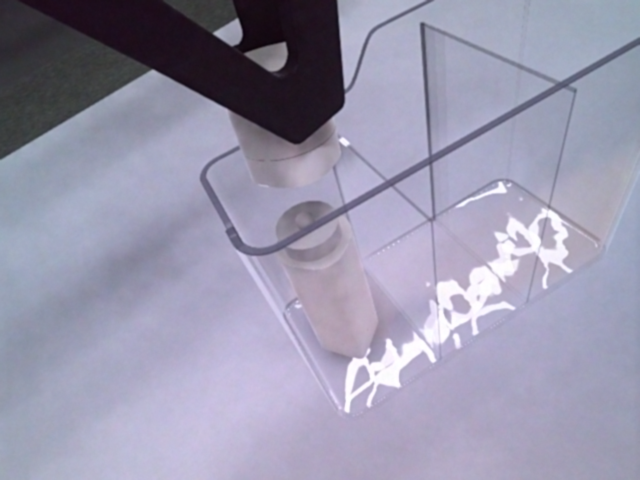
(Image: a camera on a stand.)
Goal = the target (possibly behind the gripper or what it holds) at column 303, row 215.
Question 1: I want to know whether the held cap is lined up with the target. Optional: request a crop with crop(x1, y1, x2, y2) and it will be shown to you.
crop(250, 110, 390, 250)
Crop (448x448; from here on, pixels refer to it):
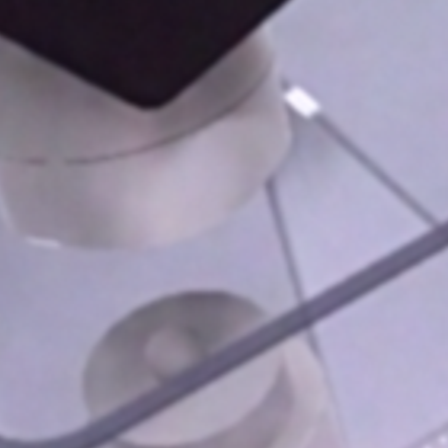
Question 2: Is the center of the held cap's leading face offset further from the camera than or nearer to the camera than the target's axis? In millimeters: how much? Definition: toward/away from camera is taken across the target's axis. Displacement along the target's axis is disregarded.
Further, 0.8 mm
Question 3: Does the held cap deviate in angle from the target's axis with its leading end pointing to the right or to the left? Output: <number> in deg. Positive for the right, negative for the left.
-3.5
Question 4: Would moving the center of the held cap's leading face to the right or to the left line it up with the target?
Left
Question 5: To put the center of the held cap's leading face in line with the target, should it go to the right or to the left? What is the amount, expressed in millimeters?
Left, 3.1 mm
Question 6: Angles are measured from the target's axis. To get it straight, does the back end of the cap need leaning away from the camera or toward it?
Toward the camera
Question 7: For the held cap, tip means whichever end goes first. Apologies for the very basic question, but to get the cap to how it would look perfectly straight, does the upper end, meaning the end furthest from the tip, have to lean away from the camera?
No
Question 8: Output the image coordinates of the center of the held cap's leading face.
(146, 170)
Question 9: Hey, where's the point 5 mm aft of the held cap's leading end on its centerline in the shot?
(130, 115)
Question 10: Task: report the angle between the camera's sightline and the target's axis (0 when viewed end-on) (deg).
46.1°
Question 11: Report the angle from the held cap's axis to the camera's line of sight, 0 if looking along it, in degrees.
62.9°
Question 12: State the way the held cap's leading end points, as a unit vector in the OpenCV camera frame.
[0.22, 0.76, 0.61]
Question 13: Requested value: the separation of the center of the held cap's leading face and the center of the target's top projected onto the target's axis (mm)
17.6 mm
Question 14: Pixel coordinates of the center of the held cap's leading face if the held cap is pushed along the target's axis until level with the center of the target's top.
(199, 319)
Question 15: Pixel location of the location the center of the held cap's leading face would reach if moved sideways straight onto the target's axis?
(113, 189)
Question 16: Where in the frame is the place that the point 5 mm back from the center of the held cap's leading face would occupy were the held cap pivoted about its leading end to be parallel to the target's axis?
(129, 122)
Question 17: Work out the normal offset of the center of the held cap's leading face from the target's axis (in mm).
3.2 mm
